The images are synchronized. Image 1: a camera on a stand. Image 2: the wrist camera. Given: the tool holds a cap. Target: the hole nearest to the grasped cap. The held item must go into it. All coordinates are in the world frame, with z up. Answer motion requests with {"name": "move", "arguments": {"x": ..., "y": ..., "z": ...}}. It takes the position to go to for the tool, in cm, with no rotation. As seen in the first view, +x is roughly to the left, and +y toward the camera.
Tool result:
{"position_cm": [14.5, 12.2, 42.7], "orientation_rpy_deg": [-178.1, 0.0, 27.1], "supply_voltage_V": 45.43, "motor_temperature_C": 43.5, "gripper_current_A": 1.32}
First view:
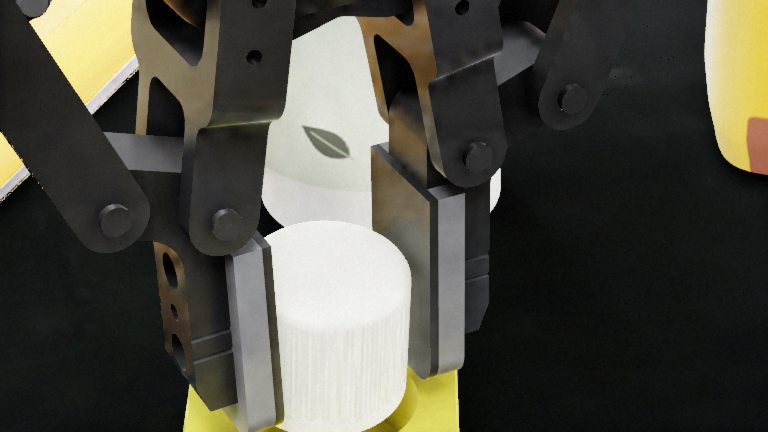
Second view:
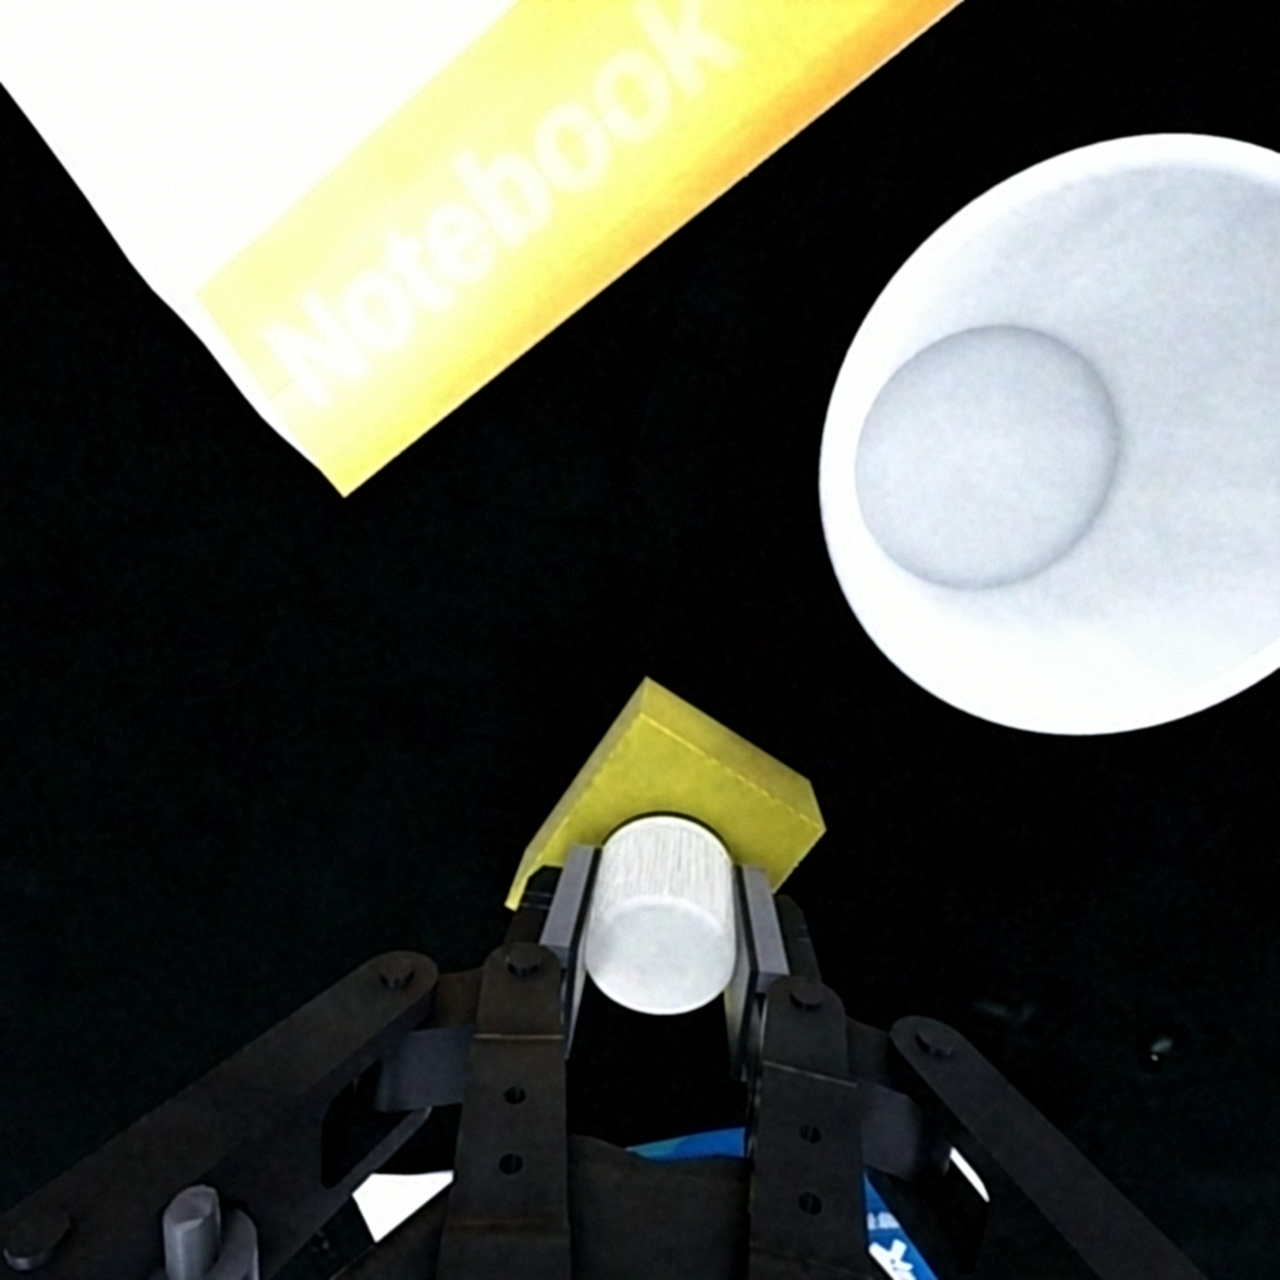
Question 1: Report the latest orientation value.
[-178.1, 0.0, 27.1]
